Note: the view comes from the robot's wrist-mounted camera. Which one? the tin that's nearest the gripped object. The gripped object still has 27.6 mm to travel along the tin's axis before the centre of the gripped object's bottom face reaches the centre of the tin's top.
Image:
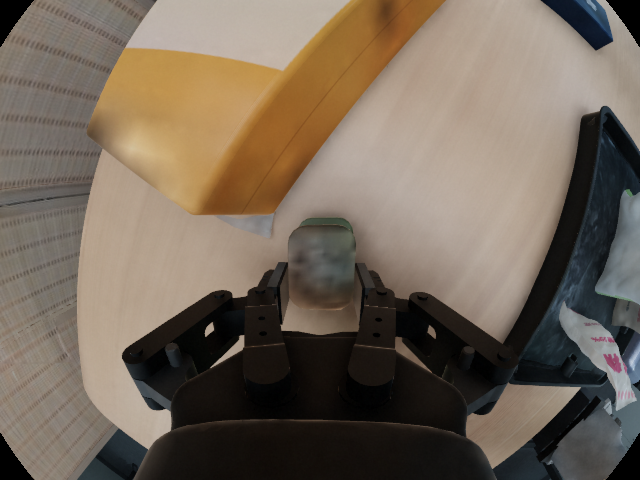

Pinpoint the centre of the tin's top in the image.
[324, 255]
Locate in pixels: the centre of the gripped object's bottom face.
[321, 268]
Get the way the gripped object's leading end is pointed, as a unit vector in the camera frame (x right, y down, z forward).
[0.02, -0.23, 0.97]
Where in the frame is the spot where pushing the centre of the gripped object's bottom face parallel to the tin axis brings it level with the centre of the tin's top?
[324, 255]
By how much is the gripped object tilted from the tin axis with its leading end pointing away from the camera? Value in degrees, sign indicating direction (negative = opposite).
0
